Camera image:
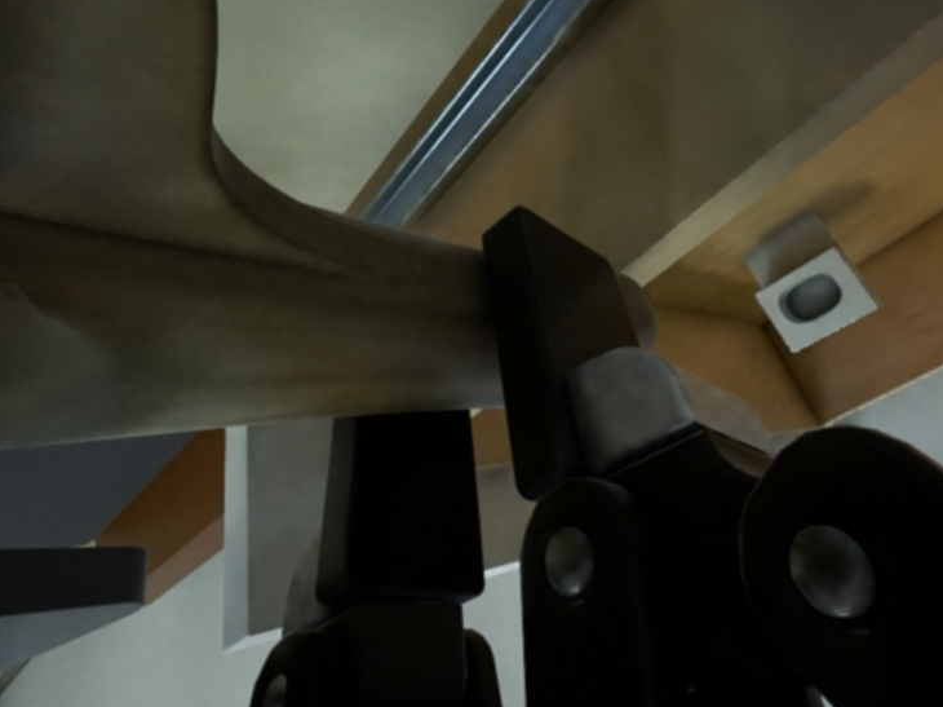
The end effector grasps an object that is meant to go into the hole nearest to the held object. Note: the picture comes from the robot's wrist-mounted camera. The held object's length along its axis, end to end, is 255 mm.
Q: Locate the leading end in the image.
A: (589, 340)
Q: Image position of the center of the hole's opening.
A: (808, 298)
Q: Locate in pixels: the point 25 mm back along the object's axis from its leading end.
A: (515, 335)
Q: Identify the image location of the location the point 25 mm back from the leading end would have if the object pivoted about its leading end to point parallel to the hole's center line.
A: (513, 355)
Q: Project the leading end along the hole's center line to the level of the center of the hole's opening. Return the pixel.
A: (803, 299)
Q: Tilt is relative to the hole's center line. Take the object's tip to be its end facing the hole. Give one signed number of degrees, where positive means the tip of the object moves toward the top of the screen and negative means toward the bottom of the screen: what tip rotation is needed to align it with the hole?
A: 8
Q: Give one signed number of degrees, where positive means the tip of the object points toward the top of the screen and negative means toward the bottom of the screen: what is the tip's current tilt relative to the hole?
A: -8
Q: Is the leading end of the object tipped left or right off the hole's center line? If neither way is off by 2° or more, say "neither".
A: neither
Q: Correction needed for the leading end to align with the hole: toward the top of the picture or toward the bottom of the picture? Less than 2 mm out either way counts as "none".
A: none
